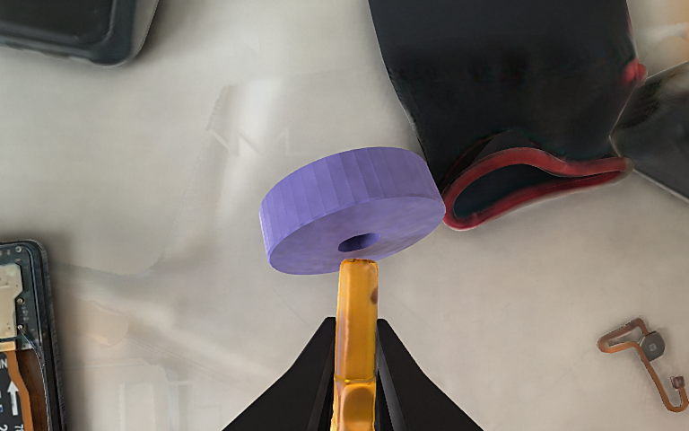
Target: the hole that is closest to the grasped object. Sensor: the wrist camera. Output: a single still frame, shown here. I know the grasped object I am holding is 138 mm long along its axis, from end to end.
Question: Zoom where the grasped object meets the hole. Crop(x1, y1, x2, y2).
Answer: crop(270, 210, 470, 410)
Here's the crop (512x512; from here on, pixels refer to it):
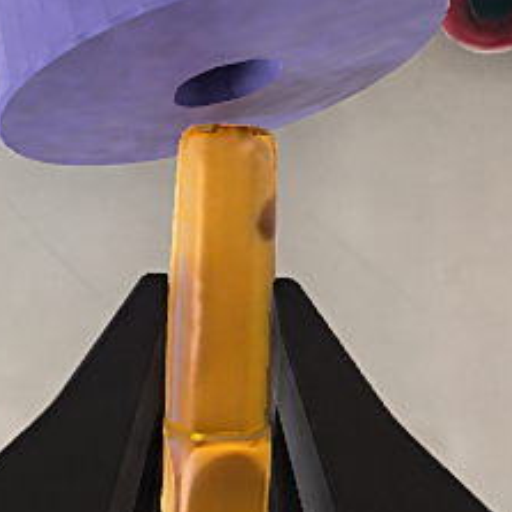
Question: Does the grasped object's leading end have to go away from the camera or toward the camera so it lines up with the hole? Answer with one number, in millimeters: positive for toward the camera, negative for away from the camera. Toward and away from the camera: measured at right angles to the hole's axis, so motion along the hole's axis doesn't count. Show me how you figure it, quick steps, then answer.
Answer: Leading end at (228, 124), hole at (227, 83)
Gap along the axis ≈ 2.5 mm
Pushed straight in, it lands at (223, 106)
Its miss has a component of 20.7 px away from the camera
Scale that way ≈ 2.47 px/mm
Offset = 20.7 / 2.47 = 8.4 mm
Answer: 8.4
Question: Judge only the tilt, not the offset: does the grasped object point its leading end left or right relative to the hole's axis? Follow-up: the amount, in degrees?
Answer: 19° right
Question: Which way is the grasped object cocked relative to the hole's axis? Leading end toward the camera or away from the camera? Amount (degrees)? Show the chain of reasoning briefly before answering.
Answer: If it were straight, the grasped object would be seen about 74° from end-on
It's seen about 88° from end-on
Its back end leans 88 - 74 = 14° away from the camera, so its leading end points toward the camera
Answer: 14° toward
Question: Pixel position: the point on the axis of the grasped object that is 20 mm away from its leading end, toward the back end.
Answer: (222, 288)
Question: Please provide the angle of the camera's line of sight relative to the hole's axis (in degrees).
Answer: 72
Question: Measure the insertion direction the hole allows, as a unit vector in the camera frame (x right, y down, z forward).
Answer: [-0.26, -0.88, 0.40]
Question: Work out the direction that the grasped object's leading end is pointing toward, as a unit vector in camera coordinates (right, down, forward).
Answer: [0.05, -0.99, 0.16]
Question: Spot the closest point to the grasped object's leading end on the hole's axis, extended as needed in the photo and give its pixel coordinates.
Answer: (233, 102)
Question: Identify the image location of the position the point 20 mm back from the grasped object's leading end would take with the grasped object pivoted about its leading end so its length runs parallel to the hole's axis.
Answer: (276, 282)
